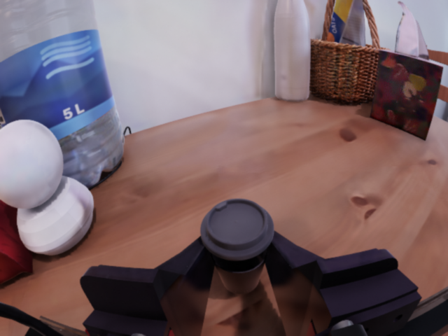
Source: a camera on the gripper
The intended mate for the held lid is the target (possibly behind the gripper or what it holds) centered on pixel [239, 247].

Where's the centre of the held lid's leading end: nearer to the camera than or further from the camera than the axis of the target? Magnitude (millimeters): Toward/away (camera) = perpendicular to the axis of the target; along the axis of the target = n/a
further, 3.1 mm
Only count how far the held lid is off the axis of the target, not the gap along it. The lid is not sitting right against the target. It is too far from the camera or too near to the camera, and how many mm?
Too far from the camera, by 3.1 mm.
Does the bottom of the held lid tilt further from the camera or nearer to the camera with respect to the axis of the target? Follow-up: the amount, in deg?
further, 1°
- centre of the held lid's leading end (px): (237, 229)
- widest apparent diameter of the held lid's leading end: 73 px
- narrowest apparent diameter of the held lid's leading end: 56 px
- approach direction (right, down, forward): [0.09, 0.82, 0.57]
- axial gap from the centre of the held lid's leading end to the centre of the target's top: 11.6 mm
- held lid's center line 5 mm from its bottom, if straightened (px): (236, 223)
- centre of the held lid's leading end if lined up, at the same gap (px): (238, 234)
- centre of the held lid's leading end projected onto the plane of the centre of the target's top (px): (238, 243)
